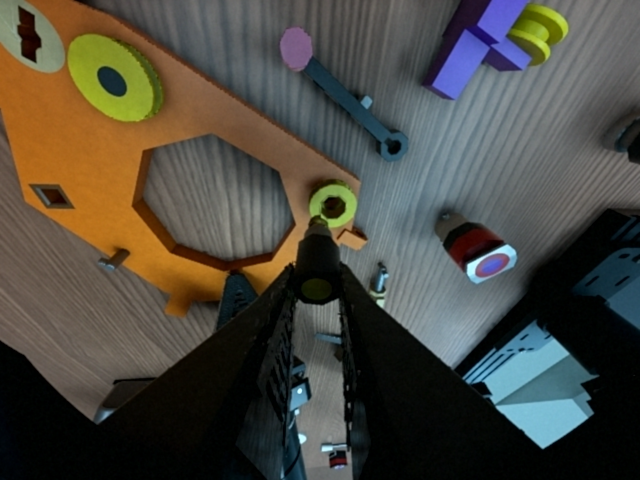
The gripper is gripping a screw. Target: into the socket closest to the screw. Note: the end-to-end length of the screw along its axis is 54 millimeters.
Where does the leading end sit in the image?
(318, 222)
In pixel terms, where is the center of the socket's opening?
(333, 207)
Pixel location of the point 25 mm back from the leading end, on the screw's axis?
(317, 247)
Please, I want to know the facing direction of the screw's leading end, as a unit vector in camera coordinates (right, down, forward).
[0.01, -0.58, 0.81]
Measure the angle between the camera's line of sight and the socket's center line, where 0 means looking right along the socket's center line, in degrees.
29.4
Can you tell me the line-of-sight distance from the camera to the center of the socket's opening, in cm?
15.8 cm
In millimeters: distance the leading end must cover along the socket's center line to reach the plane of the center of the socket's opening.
23.8 mm
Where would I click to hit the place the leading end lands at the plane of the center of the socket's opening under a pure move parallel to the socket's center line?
(315, 204)
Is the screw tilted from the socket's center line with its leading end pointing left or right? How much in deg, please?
5.5° right
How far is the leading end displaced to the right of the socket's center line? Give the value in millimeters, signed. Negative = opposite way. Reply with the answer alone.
-11.5
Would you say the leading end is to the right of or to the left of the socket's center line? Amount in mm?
11.5 mm left
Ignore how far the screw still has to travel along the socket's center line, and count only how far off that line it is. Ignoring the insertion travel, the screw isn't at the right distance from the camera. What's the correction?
Move it farther from the camera.
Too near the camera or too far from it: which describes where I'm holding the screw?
Too near the camera.
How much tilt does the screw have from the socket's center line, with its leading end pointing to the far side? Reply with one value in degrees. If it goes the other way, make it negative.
2.0
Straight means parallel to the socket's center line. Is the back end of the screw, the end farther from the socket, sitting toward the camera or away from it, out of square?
Toward the camera
